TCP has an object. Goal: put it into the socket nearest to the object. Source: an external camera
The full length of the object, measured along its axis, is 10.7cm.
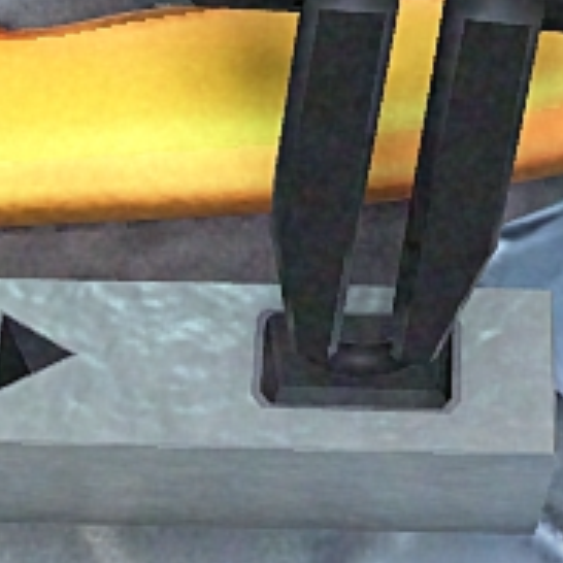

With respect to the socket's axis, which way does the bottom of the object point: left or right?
left
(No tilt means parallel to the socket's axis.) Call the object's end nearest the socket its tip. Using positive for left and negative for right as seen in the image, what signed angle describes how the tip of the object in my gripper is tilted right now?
5°
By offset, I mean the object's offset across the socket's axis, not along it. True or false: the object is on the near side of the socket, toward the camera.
True
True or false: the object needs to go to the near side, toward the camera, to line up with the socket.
False
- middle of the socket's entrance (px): x=357, y=360
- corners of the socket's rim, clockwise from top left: x=264, y=312, x=453, y=316, x=452, y=409, x=259, y=404
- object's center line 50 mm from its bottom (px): x=401, y=122
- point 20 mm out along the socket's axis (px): x=355, y=279
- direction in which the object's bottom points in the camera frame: [-0.07, 0.42, 0.90]
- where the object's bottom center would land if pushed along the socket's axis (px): x=358, y=377
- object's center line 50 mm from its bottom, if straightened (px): x=352, y=123
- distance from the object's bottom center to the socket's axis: 2.3 mm
